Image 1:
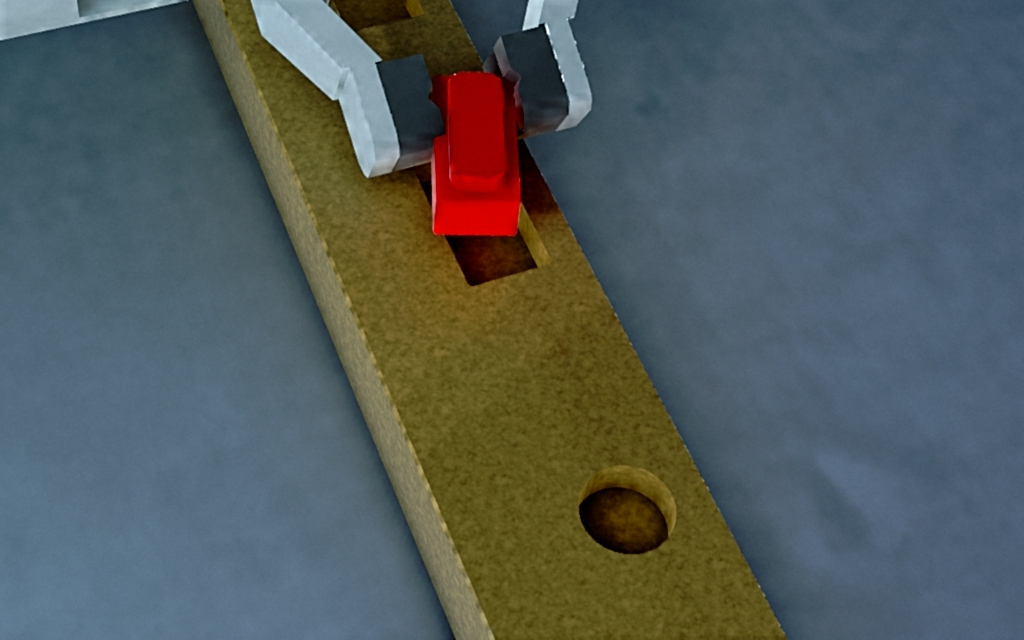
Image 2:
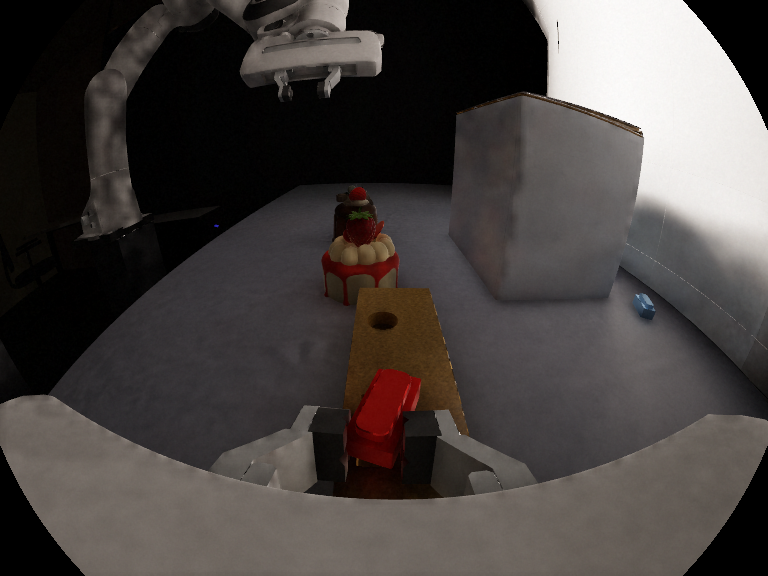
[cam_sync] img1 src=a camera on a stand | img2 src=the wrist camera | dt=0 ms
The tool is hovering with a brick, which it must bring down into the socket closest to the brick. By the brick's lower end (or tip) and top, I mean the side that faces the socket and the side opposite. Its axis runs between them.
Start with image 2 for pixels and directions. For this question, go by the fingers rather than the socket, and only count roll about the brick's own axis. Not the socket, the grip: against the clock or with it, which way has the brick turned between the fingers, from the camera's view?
with
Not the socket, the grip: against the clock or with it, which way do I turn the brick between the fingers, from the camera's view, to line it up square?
against
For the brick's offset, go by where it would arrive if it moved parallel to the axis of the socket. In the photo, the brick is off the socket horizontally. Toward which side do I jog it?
The left side
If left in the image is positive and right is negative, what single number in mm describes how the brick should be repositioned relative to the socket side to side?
+1 mm
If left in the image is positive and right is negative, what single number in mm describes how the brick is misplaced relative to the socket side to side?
-1 mm
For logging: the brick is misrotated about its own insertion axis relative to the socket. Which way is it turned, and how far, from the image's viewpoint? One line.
clockwise 20 degrees
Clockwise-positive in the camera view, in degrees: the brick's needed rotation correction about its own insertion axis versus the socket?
-20°
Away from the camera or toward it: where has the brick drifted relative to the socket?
Toward it
